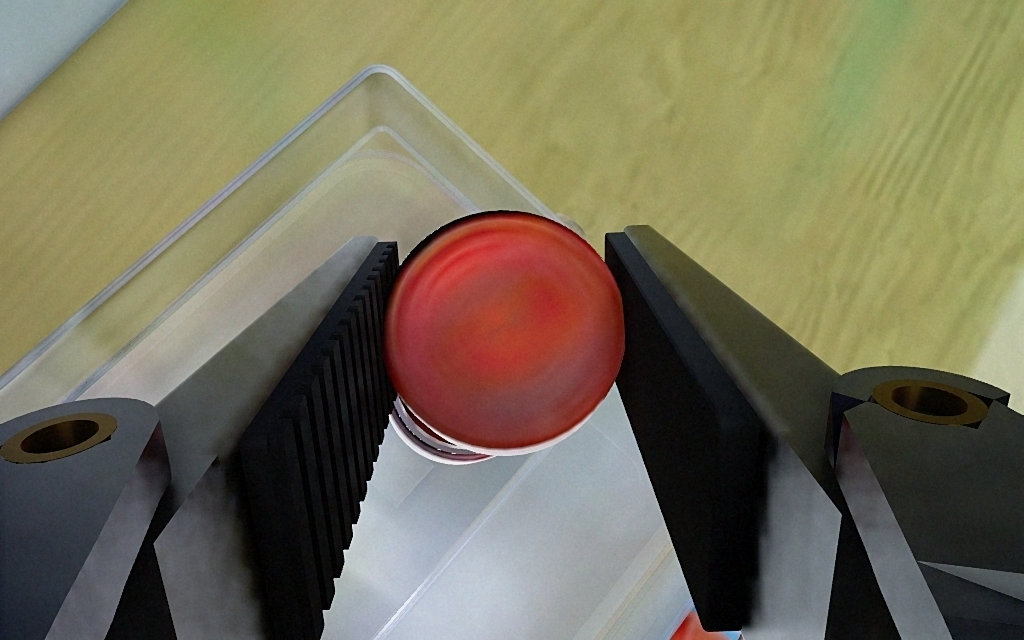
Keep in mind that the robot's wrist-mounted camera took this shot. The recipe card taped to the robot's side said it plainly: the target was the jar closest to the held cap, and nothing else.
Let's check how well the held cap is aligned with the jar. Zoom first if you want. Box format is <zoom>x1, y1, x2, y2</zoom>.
<zoom>360, 200, 690, 530</zoom>
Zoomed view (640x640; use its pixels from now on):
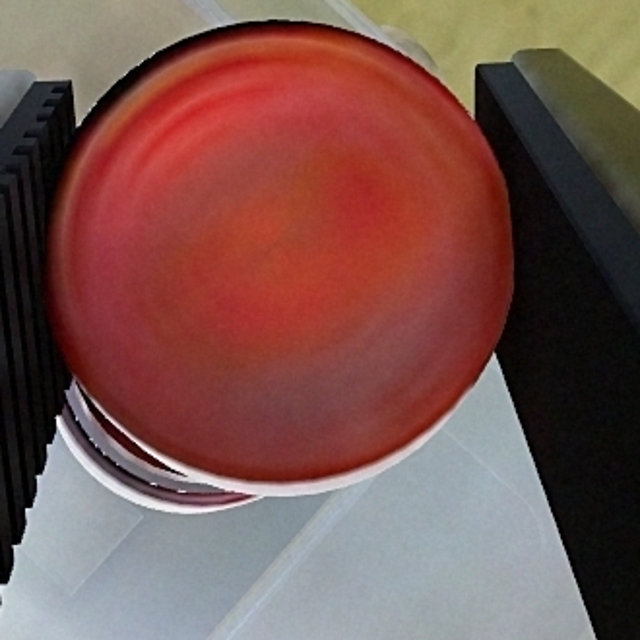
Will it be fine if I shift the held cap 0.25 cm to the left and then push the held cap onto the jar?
Not yet. Tilt the held cap's upper end 10° to the right, pivoting on its bottom. Then make that move, and guide it straight on.
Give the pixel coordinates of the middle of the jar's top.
(214, 331)
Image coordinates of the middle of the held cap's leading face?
(280, 274)
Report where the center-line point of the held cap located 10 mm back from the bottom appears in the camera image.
(277, 246)
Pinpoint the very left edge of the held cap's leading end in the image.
(63, 275)
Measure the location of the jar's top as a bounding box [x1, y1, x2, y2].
[67, 191, 356, 478]
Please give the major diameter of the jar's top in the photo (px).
292 px
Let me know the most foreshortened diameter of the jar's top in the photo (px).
282 px
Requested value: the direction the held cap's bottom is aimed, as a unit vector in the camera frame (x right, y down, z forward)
[0.01, 0.23, 0.97]
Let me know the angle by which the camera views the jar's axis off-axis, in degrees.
10°
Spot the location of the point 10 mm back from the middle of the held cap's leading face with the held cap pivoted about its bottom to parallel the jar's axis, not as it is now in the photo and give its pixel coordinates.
(301, 247)
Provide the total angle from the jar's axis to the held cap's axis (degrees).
10°
